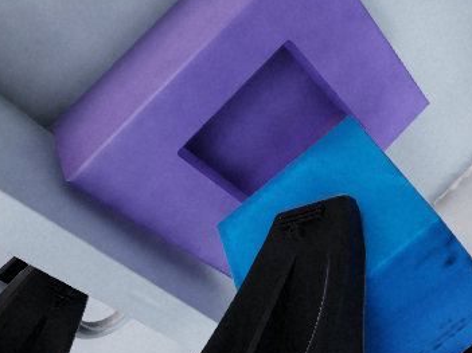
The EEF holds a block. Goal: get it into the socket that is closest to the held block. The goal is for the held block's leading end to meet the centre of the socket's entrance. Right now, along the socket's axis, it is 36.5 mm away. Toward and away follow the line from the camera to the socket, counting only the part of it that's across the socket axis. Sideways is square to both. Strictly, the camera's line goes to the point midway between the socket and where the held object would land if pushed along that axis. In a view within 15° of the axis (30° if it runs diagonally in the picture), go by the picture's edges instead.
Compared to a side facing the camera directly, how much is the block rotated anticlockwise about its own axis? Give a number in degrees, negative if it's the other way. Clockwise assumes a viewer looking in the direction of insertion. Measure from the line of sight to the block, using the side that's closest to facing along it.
+11

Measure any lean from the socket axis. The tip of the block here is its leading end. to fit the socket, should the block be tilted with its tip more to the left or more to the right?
left

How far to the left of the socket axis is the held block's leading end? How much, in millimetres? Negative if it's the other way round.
+5.7

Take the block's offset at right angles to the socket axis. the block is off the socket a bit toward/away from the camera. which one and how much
away, 5.3 mm

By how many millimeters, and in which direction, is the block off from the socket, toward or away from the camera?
5.3 mm away from the camera

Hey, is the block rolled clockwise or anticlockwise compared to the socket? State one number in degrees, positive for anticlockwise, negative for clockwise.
-2

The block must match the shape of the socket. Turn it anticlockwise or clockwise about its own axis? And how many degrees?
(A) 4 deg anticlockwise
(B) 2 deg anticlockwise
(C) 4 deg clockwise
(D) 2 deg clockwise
B

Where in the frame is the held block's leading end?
(328, 213)

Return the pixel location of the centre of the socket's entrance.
(281, 140)

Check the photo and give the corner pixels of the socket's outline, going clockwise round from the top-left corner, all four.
(289, 37), (367, 129), (274, 227), (175, 153)

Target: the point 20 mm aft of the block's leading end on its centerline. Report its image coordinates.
(354, 257)

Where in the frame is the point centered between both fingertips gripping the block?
(385, 257)

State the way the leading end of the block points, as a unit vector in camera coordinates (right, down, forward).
[-0.38, -0.51, 0.77]

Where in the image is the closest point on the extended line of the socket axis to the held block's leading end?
(333, 191)

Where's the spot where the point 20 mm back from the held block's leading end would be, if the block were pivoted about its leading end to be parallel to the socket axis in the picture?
(364, 251)
